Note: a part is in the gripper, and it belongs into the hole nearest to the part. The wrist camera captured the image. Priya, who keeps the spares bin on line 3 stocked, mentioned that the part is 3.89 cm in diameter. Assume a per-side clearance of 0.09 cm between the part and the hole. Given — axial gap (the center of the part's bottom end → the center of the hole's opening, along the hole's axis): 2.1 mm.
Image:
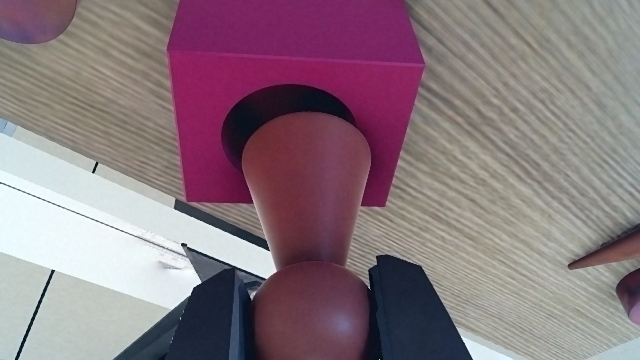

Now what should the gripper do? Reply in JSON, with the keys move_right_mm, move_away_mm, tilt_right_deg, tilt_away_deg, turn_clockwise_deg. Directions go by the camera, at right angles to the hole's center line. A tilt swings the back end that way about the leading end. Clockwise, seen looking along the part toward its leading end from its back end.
{"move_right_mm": -4.6, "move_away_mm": -6.5, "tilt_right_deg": 0, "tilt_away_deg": 1, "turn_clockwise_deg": 0}
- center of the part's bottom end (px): [306, 160]
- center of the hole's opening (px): [290, 140]
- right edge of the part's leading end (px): [370, 158]
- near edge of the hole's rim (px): [287, 84]
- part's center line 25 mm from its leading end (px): [309, 223]
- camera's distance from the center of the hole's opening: 15.8 cm
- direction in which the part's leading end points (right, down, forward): [-0.05, -0.71, 0.71]
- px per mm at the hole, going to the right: 3.4
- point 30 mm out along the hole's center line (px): [292, 217]
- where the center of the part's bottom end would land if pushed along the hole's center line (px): [306, 156]
